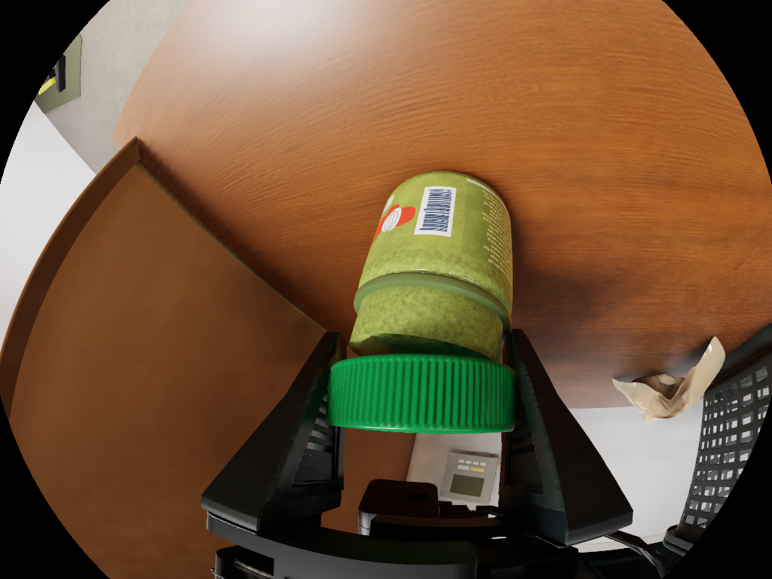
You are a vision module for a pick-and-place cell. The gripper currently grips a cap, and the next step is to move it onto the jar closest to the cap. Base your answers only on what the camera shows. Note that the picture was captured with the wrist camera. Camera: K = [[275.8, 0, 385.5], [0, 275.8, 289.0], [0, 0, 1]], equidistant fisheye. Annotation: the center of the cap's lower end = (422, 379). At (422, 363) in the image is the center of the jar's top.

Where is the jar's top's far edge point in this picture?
(419, 379)
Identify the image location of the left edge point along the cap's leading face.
(333, 373)
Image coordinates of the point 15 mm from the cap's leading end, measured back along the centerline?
(420, 419)
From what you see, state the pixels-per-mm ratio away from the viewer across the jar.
0.7
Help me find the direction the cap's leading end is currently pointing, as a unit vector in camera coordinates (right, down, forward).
[0.08, -0.87, 0.49]
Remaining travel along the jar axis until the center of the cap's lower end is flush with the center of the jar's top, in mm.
7.0 mm
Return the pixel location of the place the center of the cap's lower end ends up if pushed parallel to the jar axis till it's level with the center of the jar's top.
(425, 361)
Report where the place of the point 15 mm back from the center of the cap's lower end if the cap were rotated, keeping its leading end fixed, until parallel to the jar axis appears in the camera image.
(413, 418)
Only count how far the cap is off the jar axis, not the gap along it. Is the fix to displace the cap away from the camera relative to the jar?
Yes
